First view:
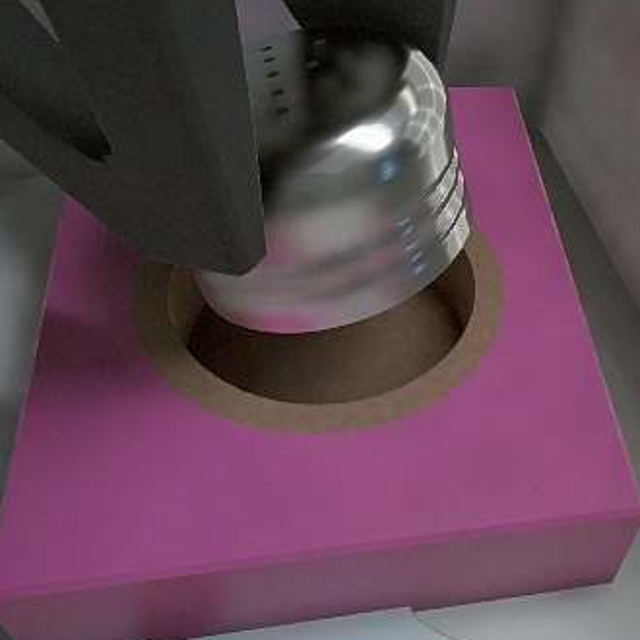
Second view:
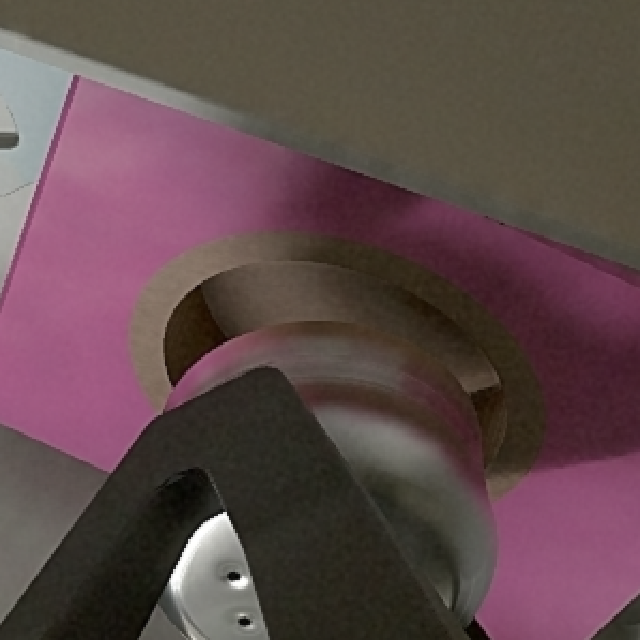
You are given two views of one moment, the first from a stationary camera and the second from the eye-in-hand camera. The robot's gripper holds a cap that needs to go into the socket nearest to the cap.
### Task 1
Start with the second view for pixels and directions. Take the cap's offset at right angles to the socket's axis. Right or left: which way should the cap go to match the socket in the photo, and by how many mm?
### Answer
Left, 1 mm
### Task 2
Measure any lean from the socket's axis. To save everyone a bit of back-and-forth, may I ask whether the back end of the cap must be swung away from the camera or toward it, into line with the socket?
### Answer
Away
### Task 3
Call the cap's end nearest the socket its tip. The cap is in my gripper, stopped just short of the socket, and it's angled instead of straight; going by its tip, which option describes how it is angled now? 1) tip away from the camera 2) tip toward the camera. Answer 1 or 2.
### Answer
1
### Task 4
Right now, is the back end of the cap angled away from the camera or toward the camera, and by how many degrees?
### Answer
Toward the camera, 14 degrees
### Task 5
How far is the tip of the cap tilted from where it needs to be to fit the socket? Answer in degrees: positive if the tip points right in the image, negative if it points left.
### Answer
-12°
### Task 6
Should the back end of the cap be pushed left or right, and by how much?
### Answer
Left, 12°
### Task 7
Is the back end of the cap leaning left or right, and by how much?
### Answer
Right, 12°
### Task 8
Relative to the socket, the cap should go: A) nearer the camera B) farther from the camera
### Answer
A
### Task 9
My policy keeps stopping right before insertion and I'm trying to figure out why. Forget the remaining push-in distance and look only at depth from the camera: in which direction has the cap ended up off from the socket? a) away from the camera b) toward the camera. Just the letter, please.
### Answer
a
